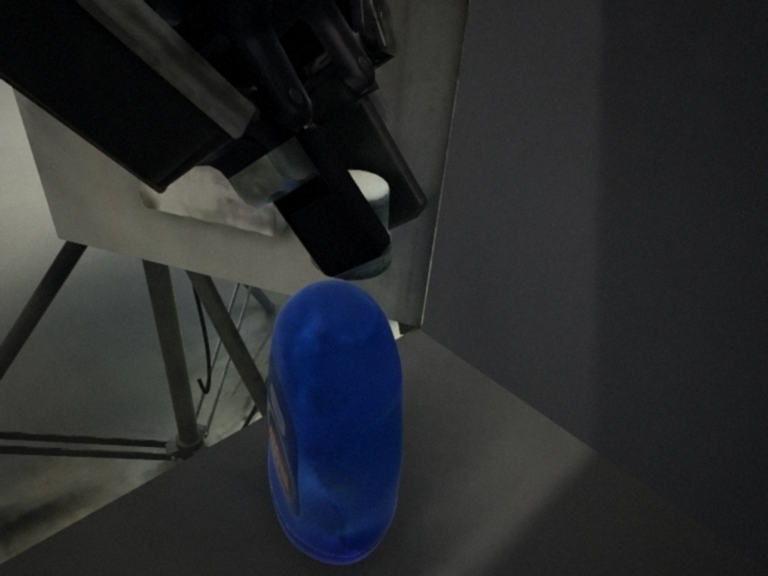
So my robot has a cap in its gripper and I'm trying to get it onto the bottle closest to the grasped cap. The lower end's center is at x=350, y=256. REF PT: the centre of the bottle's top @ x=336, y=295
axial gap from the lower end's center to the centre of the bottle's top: 14.8 mm
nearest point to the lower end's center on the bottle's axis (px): x=337, y=257
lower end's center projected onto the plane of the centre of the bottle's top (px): x=348, y=294
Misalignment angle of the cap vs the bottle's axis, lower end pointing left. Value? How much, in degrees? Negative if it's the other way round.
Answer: +1
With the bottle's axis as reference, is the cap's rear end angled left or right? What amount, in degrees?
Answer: right, 1°
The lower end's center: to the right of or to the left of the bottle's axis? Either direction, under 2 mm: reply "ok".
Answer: right
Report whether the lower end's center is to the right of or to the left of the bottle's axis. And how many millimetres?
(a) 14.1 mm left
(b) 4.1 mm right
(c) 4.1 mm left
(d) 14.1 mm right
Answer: b
